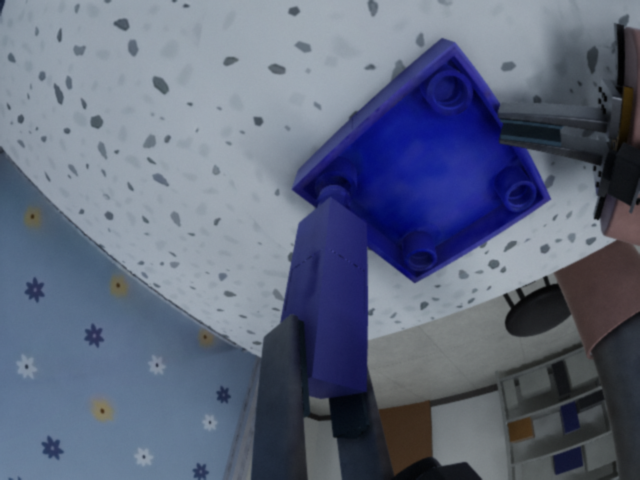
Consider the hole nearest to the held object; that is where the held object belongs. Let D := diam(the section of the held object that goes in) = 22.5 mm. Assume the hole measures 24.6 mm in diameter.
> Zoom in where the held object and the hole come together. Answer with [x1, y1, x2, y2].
[240, 110, 470, 340]
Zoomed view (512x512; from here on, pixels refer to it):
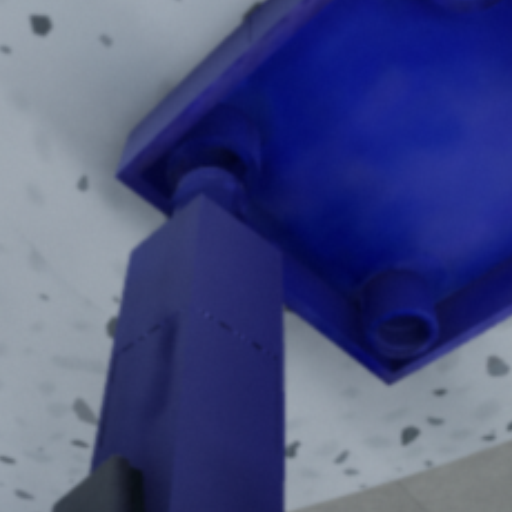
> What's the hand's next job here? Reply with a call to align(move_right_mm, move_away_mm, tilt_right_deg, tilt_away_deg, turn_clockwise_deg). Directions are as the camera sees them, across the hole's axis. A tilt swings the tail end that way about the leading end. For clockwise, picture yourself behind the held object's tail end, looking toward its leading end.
align(0.2, 13.5, -1, -5, 0)
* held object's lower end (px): (210,192)
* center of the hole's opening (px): (213,176)
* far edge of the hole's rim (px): (209,204)
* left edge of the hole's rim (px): (177,172)
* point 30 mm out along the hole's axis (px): (207,228)
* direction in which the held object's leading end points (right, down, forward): [0.09, -0.74, 0.66]
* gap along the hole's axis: 29 mm
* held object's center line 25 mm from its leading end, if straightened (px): (204,244)
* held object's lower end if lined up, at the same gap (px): (207,227)
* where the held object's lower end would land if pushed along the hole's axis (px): (215,143)
